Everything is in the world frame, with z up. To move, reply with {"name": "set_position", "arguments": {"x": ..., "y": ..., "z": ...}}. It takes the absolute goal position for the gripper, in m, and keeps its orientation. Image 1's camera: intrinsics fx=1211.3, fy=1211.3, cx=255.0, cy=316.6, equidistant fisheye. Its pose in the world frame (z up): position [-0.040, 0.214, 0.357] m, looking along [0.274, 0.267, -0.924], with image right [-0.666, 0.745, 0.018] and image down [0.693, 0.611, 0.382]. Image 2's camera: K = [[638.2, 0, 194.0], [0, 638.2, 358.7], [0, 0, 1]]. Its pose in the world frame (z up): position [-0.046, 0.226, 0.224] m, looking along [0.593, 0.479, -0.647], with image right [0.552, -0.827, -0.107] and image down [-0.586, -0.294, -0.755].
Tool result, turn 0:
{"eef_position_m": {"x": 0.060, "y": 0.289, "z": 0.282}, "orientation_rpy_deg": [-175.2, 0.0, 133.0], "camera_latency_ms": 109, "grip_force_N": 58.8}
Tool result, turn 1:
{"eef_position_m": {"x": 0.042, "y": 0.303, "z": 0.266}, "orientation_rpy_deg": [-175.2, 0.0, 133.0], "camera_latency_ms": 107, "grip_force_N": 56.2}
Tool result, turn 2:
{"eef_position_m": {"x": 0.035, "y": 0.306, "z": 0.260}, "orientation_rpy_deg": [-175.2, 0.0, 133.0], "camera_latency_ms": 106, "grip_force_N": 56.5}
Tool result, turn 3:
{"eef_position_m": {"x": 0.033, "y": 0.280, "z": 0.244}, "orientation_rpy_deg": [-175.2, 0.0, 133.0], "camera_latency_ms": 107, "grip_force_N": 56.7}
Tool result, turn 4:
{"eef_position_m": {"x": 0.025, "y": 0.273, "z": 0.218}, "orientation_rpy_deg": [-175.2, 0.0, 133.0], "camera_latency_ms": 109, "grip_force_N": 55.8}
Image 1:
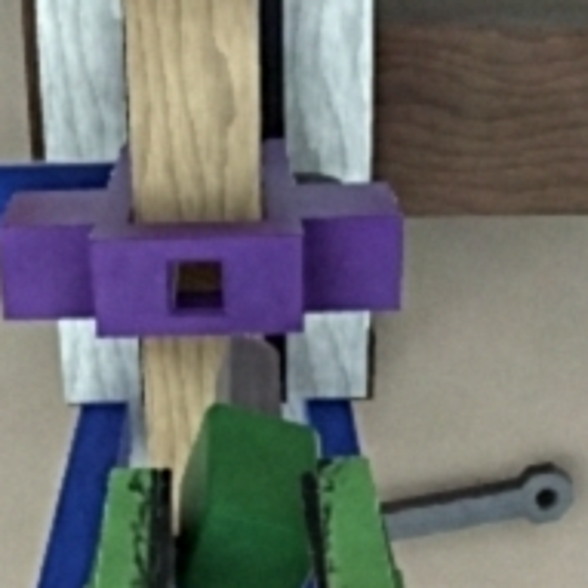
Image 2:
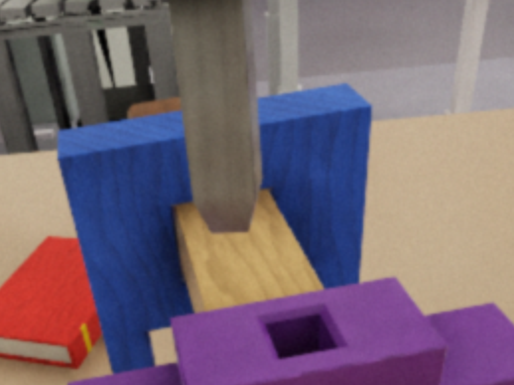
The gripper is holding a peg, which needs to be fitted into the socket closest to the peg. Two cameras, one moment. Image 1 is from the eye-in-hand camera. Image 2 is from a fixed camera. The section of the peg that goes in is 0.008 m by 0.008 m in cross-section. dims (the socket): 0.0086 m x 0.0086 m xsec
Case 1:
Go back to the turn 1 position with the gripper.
{"name": "set_position", "arguments": {"x": 0.042, "y": 0.303, "z": 0.266}}
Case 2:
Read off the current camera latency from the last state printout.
109 ms
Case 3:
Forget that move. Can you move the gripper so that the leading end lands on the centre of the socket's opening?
{"name": "set_position", "arguments": {"x": 0.027, "y": 0.264, "z": 0.202}}
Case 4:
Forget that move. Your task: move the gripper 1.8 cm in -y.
{"name": "set_position", "arguments": {"x": 0.025, "y": 0.255, "z": 0.218}}
